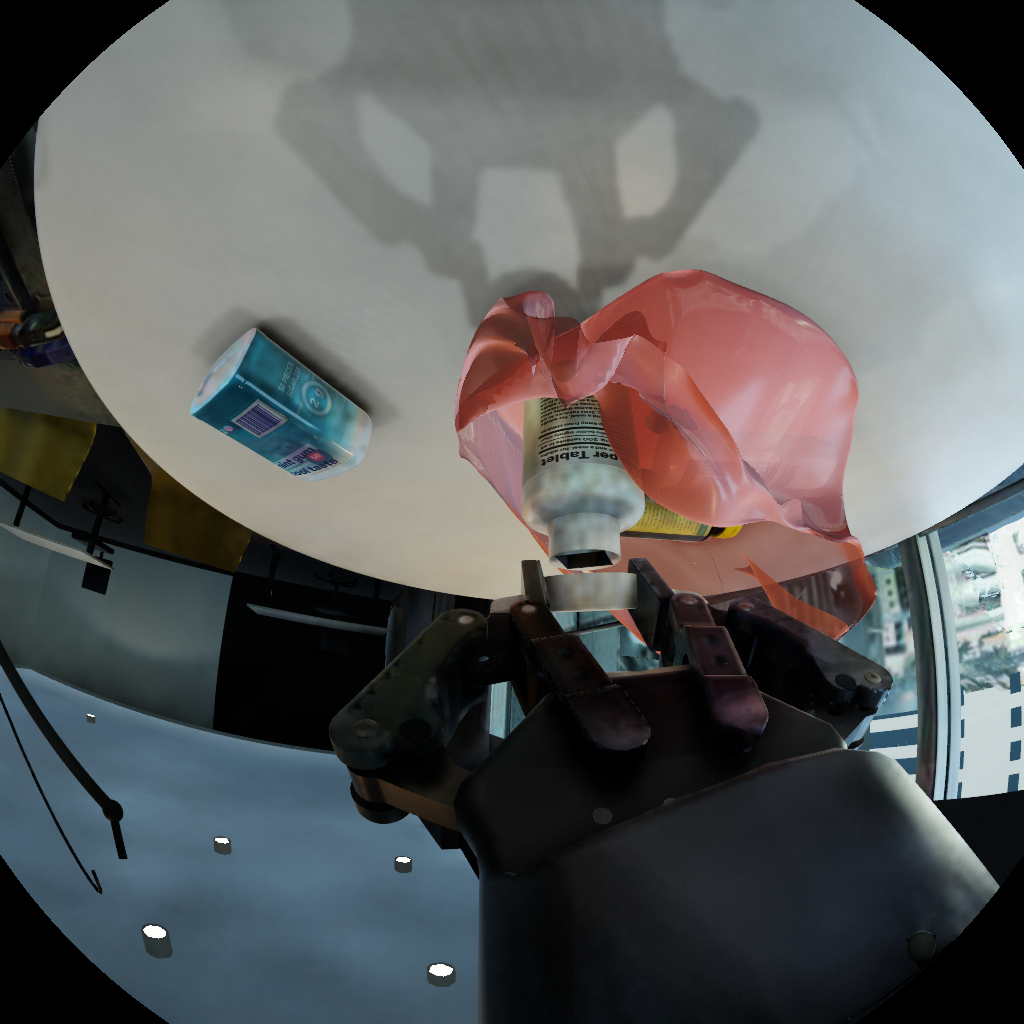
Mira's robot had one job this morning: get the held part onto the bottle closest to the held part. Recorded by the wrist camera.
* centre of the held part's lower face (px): (586, 577)
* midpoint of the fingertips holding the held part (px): (582, 581)
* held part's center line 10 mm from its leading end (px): (587, 603)
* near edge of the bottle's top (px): (584, 549)
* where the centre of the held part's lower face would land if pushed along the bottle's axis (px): (585, 551)
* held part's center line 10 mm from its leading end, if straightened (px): (586, 603)
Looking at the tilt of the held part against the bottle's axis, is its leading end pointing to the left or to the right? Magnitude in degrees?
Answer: 0.7 deg left
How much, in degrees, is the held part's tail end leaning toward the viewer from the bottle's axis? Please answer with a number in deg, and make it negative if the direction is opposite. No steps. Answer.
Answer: -9.6
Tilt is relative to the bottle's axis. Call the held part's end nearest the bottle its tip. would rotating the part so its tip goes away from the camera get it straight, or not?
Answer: yes
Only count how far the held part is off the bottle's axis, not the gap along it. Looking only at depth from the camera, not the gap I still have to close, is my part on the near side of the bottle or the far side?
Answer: It's on the near side.
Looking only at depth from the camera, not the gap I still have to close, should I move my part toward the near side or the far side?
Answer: Toward the far side.
